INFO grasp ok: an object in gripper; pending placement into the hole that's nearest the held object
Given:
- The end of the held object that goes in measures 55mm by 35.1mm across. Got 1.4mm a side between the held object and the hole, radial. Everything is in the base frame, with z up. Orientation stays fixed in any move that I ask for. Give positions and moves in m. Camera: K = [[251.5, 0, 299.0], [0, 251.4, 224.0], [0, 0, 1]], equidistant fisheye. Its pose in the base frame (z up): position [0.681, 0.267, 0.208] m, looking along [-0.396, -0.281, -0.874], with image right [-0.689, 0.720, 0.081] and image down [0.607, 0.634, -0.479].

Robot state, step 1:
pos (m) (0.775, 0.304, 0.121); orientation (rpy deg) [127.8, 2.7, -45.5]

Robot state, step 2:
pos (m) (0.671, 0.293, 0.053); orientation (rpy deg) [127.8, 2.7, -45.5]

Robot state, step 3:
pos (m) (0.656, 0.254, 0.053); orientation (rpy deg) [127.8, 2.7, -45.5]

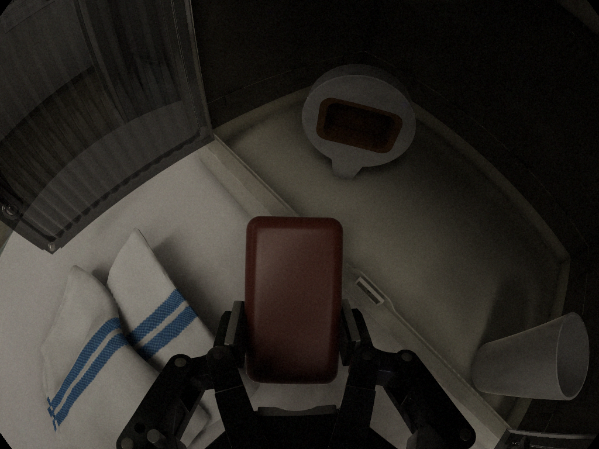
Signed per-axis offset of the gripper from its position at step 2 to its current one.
(-0.015, -0.039, 0.000)
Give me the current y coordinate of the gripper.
0.254 m
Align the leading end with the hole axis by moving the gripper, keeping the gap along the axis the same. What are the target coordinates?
(0.641, 0.280, 0.055)
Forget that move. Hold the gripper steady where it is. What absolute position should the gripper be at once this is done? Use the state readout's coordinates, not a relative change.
(0.656, 0.254, 0.053)
